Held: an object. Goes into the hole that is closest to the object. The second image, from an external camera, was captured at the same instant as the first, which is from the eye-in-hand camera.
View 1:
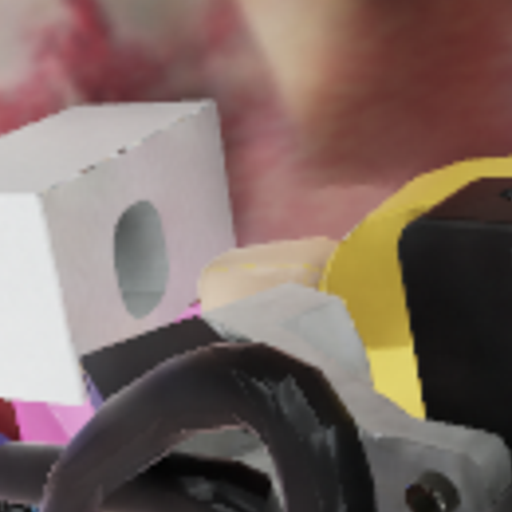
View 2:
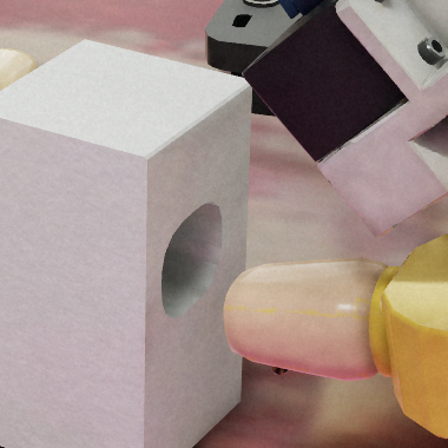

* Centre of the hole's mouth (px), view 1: (142, 259)
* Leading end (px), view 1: (218, 295)
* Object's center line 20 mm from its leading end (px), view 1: (286, 297)
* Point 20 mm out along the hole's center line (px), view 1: (215, 261)
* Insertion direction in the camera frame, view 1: [-0.93, -0.05, 0.37]
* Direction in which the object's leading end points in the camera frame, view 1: [-0.83, -0.04, 0.56]
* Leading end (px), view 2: (238, 311)
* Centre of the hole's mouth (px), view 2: (192, 259)
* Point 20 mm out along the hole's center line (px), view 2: (269, 282)
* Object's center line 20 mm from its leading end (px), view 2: (320, 316)
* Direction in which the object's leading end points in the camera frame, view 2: [-0.87, -0.03, 0.49]
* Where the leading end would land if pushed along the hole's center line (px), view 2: (170, 290)
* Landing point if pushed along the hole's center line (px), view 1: (154, 292)

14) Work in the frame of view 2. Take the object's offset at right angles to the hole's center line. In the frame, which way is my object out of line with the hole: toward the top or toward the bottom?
bottom

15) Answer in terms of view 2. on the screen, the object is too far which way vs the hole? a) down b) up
a

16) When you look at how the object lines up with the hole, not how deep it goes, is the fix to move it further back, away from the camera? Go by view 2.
Yes

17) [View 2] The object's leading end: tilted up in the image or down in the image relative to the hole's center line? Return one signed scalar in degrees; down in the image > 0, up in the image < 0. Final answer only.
12.1

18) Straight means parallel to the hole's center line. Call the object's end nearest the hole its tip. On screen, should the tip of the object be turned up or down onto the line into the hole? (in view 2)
up
